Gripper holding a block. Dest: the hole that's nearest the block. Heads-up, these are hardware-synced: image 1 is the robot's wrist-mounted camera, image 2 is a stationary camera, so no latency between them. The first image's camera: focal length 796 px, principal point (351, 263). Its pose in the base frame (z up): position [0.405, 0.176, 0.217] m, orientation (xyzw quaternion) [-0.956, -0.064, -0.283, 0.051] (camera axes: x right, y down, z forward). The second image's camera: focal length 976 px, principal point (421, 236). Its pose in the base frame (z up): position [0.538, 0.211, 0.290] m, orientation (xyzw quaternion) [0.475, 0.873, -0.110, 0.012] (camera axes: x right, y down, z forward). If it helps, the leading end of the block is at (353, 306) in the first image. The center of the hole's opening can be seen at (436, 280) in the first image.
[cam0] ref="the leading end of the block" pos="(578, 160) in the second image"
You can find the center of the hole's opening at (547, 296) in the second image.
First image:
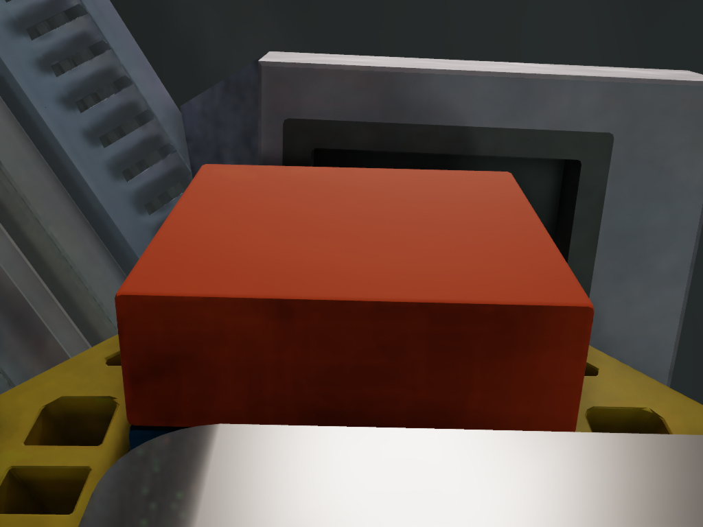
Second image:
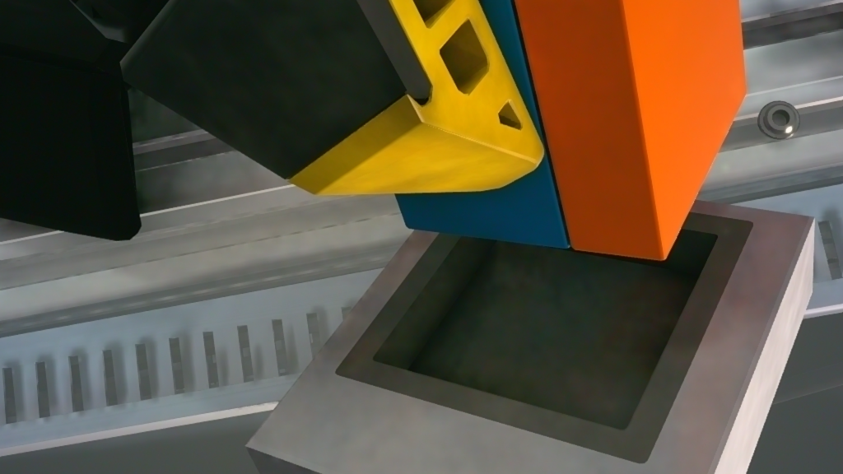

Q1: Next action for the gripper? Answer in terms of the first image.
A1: Swing the block's back end 3° toward the camera, pivoting on its leading end. Move the block 17.7 mm right and 6.0 mm away from the camera. Then push it straight in.
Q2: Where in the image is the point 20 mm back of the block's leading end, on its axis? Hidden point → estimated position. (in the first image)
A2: (352, 357)
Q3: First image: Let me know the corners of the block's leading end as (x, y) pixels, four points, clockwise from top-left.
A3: (201, 162), (512, 170), (484, 430), (214, 424)
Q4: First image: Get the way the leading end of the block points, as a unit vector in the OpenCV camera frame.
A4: [0.01, -0.39, 0.92]
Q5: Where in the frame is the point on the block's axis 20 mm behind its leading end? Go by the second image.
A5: (561, 78)
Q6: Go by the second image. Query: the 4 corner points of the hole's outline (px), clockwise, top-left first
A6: (489, 197), (719, 234), (625, 431), (370, 360)
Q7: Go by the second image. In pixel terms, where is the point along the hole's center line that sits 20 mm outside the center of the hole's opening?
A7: (533, 225)
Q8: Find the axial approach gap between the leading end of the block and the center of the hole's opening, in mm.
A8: 23.2
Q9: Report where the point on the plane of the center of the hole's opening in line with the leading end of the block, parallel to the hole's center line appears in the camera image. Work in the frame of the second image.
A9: (591, 244)
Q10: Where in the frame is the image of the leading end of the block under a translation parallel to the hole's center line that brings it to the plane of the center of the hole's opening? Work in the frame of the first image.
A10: (353, 265)
